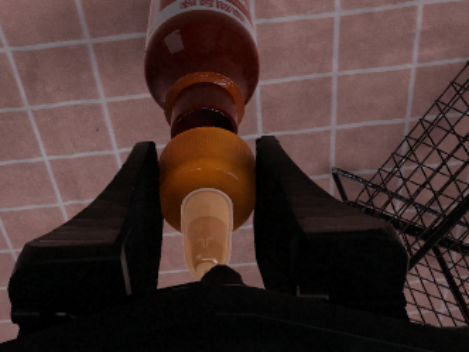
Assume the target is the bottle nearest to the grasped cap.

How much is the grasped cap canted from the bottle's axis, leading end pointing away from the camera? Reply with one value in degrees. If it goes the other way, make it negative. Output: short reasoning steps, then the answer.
If it were straight, the grasped cap would be seen about 37° from end-on
It's seen about 34° from end-on
Its back end leans 37 - 34 = 3° nearer to the camera, so its leading end points further from the camera
Answer: 3
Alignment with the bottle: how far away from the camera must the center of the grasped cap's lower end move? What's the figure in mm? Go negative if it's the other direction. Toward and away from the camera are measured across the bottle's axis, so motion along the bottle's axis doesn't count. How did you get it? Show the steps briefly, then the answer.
Leading end at (206, 168), bottle at (204, 134)
Gap along the axis ≈ 24.4 mm
Pushed straight on, it lands at (205, 127)
Its miss has a component of 6.5 px nearer to the camera
Scale that way ≈ 2.31 px/mm
Offset = 6.5 / 2.31 = 2.8 mm
Answer: 2.8
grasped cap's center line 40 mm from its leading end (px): (210, 249)
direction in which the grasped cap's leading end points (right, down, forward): [-0.03, -0.57, 0.82]
